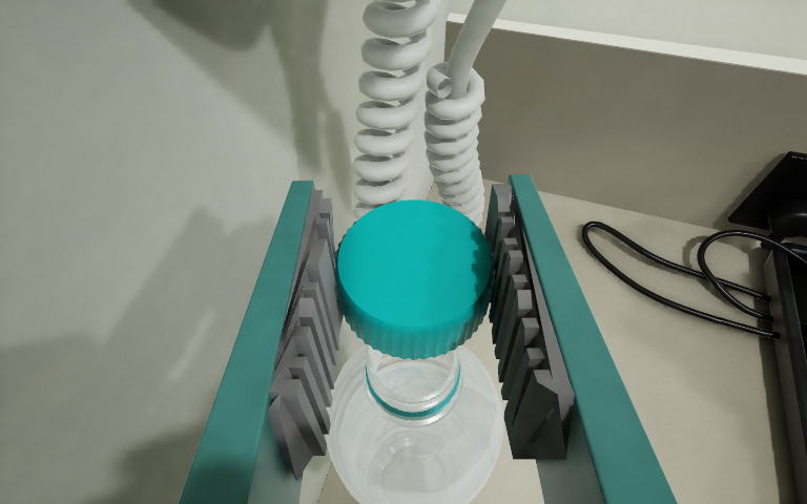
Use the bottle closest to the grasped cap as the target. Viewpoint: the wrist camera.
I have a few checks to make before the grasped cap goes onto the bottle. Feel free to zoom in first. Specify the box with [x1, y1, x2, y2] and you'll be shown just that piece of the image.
[290, 200, 560, 470]
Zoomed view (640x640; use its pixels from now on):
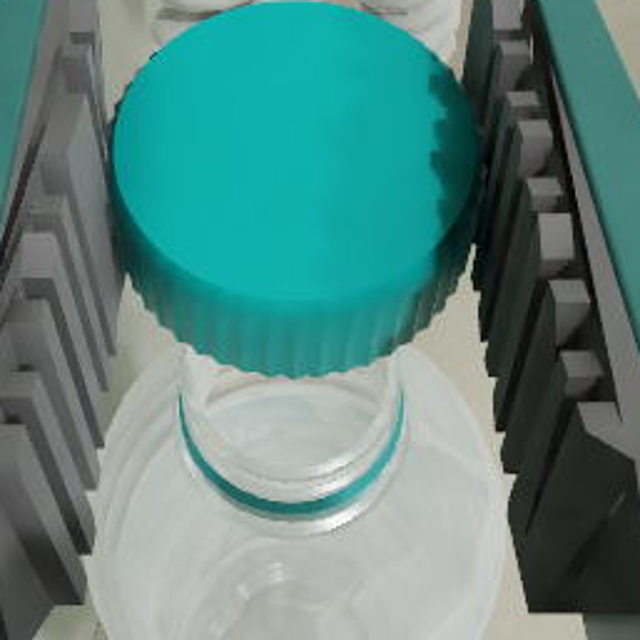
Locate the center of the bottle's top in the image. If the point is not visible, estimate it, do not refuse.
(290, 366)
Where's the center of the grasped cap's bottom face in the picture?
(294, 210)
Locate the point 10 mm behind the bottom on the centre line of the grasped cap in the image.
(294, 149)
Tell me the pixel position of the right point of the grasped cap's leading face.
(472, 209)
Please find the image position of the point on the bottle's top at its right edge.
(403, 365)
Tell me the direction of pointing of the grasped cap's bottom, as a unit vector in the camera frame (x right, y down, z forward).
[0.02, 0.57, 0.82]
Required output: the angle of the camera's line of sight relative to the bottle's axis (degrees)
21
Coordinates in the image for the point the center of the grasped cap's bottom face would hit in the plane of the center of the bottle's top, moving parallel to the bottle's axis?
(295, 380)
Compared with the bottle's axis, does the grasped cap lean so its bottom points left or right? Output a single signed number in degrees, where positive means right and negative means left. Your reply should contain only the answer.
0
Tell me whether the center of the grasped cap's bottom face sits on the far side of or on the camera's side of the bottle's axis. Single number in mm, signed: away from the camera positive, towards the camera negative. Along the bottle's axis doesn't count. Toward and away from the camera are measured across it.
-2
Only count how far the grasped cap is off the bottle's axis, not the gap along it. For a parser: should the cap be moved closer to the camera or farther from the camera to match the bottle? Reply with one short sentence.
It should be moved farther from the camera.
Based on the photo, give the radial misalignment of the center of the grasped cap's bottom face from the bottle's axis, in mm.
2
